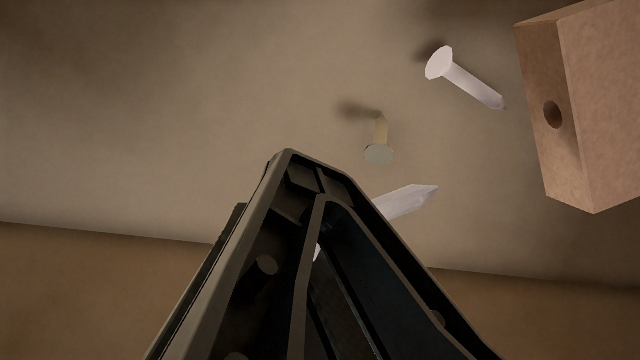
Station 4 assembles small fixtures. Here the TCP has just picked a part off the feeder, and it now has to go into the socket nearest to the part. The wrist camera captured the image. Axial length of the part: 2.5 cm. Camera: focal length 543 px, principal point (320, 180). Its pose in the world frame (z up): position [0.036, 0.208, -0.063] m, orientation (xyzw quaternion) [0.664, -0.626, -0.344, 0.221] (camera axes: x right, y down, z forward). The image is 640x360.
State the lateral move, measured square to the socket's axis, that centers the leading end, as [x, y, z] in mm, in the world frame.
[7.7, 0.9, 0.2]
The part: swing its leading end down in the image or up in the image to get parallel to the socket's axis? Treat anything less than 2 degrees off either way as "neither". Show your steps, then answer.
Leading end at (437, 187)
10 mm back along its center line: (384, 208)
If it were straight, that would be at (384, 207)
The difference has a component of 0.9 px down in the image
At about 5.87 px/mm, that's 0.9 / 5.87 = 0.2 mm
Its back end leans asin(0.2 / 10) = 1° that way, so its leading end points up in the image
=> neither
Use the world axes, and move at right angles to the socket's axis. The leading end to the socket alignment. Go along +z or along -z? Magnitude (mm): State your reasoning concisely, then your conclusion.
Move down in the image ≈ -4.9 mm, along [-0.60, -0.46, 0.66]
Move farther from the camera ≈ -6.0 mm, along [-0.79, 0.22, -0.57]
z: -4.9 × 0.66 + -6.0 × -0.57 = 0.2 mm
=> +z, 0.2 mm
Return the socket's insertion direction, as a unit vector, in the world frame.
[0.12, -0.86, -0.49]
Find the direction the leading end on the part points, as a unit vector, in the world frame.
[0.14, -0.86, -0.50]
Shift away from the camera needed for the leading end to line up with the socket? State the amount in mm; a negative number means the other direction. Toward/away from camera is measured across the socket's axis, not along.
-6.0
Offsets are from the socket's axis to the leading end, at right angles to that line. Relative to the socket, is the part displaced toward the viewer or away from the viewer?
Away from the viewer
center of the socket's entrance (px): (552, 114)
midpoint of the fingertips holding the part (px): (284, 204)
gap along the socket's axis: 21.1 mm
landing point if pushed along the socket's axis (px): (545, 147)
